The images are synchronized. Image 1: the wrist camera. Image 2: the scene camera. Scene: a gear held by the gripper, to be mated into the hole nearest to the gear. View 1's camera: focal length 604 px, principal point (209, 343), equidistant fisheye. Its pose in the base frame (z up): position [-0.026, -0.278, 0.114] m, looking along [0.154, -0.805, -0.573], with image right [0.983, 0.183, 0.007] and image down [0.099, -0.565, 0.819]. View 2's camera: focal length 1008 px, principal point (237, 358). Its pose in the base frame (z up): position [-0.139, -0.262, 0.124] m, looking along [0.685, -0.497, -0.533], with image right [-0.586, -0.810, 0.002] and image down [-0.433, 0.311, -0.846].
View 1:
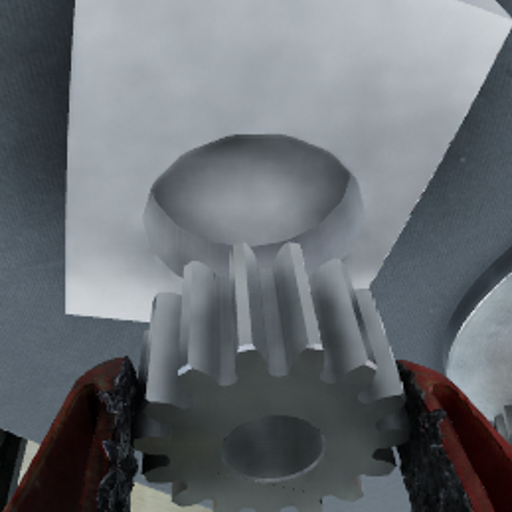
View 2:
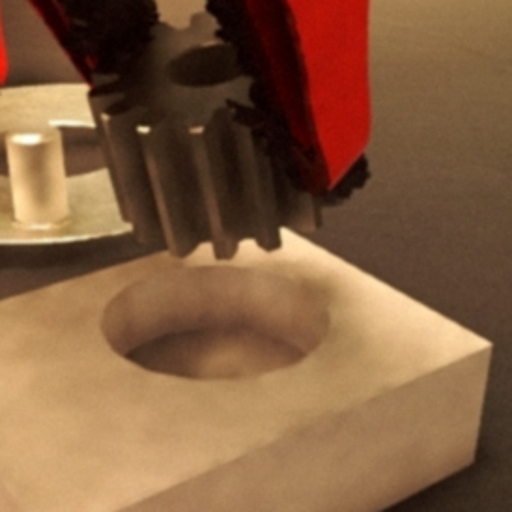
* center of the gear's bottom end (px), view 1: (262, 341)
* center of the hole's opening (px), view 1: (254, 223)
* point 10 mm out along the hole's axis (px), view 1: (258, 261)
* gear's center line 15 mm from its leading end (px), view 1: (268, 402)
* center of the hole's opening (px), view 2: (215, 317)
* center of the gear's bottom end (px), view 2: (235, 190)
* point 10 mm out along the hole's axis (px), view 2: (214, 270)
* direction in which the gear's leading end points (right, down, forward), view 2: [0.16, 0.73, 0.67]
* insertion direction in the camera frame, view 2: [0.00, 0.85, 0.53]
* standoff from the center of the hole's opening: 24 mm
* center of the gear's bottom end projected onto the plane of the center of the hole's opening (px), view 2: (235, 305)
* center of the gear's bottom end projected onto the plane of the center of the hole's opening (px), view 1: (255, 245)
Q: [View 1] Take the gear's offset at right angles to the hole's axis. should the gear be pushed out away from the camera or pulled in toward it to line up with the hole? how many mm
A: pulled in toward the camera, 6 mm
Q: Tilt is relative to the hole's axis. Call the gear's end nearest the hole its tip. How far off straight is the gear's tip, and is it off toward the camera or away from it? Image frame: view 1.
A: 14°, away from the camera
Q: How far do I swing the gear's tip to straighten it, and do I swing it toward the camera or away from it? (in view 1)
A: 14°, toward the camera
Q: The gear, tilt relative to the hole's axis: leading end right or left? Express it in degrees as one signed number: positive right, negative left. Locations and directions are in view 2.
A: 9
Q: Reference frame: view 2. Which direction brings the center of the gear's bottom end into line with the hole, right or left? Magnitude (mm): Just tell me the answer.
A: 4 mm left
